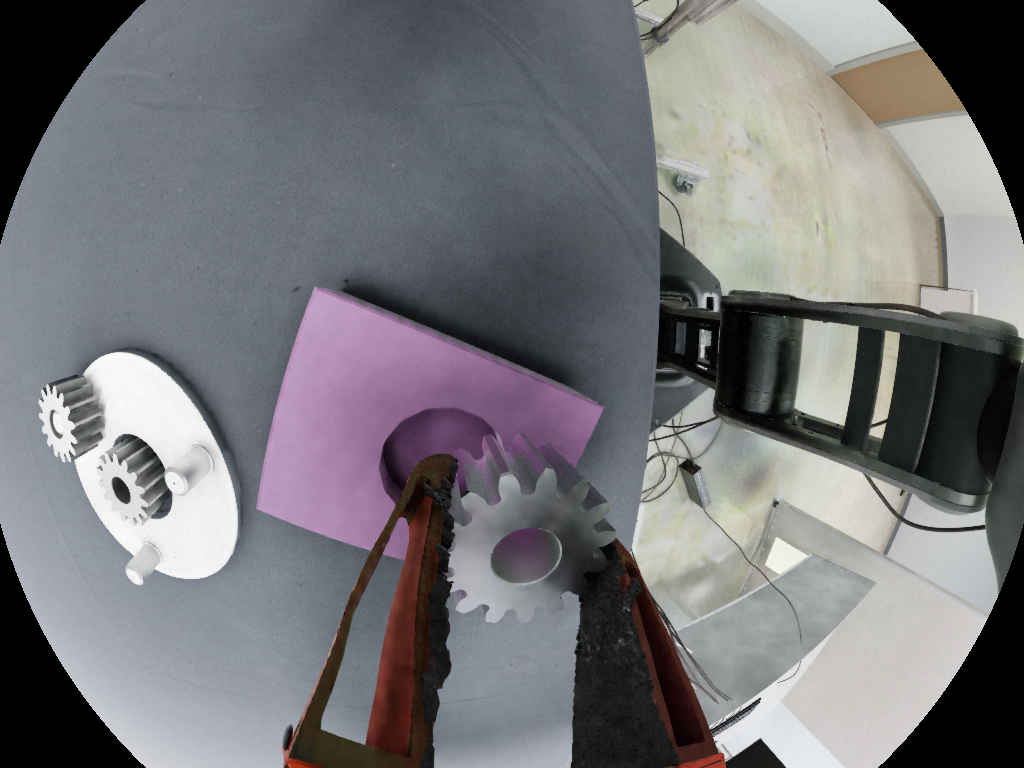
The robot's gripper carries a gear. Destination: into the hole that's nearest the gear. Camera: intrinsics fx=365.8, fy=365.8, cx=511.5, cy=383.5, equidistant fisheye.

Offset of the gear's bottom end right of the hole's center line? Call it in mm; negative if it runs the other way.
14.9

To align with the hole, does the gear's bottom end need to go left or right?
Left

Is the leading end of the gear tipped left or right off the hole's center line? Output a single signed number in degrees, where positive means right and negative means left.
2

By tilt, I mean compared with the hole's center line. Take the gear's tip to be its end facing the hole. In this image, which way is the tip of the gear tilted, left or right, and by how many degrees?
Right, 2 degrees

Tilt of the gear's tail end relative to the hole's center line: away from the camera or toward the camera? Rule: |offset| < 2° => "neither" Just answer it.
Toward

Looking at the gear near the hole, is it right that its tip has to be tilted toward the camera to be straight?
Yes

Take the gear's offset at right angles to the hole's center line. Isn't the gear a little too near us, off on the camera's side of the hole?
Yes

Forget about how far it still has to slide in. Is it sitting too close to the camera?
Yes

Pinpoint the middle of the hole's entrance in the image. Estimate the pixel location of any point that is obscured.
[443, 469]

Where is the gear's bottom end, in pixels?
[505, 505]

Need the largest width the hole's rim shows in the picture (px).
127 px

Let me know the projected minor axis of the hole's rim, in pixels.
115 px

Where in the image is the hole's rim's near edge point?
[425, 409]

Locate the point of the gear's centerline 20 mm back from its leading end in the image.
[521, 545]

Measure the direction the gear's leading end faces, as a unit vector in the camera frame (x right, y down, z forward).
[-0.20, -0.16, 0.97]

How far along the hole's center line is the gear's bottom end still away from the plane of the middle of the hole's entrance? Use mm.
35.9 mm

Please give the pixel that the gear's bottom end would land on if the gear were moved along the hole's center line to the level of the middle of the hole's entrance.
[482, 454]

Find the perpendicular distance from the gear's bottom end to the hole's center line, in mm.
14.9 mm
